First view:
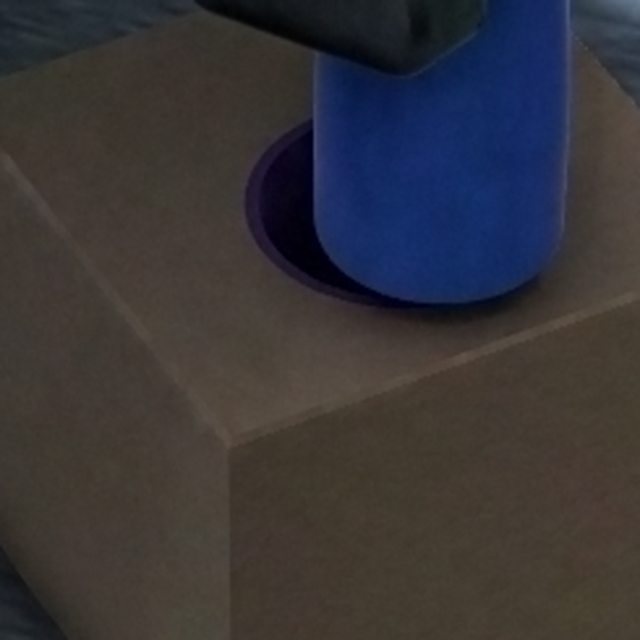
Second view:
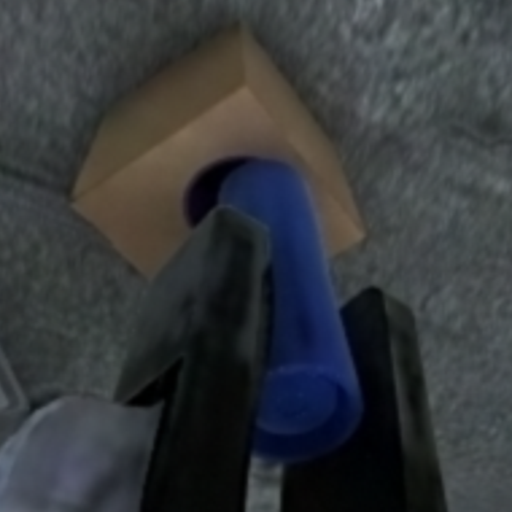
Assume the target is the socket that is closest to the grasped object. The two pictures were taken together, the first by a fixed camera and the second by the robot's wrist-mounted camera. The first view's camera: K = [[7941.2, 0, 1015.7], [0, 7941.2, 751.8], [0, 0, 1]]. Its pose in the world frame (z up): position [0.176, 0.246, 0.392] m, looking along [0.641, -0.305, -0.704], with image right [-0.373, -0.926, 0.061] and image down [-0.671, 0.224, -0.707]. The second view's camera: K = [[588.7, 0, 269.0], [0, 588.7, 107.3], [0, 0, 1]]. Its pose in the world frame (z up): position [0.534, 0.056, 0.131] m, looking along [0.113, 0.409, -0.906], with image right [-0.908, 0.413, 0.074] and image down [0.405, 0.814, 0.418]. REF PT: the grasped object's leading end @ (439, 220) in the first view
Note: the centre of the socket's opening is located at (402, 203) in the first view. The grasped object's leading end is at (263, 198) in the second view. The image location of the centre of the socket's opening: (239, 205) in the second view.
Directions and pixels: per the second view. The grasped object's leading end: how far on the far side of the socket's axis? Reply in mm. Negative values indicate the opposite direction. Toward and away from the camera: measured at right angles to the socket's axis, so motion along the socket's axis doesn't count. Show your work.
The second view: leading end at (263, 198), socket at (239, 205)
The first view: leading end at (439, 220), socket at (402, 203)
Let g be the gap along the axis, d the offset away from the second view's camera, and s the offset to the right in the second view
s ≈ 4.5 mm
In the second view it looks -0.9 mm out along the axis: 0.56 g + 0.83 d - 0.03 s = -0.9
In the first view it looks -1.1 mm out along the axis: 0.75 g + 0.02 d - 0.66 s = -1.1
Solving: g = 2.6 mm, d = -2.7 mm
=> -2.7
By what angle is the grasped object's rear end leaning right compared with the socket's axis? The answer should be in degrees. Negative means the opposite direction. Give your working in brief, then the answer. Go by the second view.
Leading end at (263, 198)
30 mm back along its center line: (280, 320)
If it were straight, that would be at (278, 322)
The difference has a component of 2.7 px right
At about 7.38 px/mm, that's 2.7 / 7.38 = 0.4 mm
Its rear end leans asin(0.4 / 30) = 1° that way, so its leading end points left
=> 1
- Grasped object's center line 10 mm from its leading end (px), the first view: (441, 107)
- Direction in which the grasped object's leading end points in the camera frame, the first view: [-0.07, 0.70, 0.71]
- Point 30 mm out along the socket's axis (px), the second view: (245, 326)
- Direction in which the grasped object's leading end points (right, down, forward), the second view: [-0.09, -0.41, 0.91]
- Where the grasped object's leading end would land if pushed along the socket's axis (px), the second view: (263, 191)
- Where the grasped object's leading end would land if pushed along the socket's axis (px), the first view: (438, 248)
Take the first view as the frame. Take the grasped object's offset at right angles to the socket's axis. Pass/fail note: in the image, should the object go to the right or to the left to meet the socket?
To the left
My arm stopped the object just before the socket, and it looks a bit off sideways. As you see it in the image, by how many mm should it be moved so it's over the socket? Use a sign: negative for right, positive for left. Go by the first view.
+2.4 mm
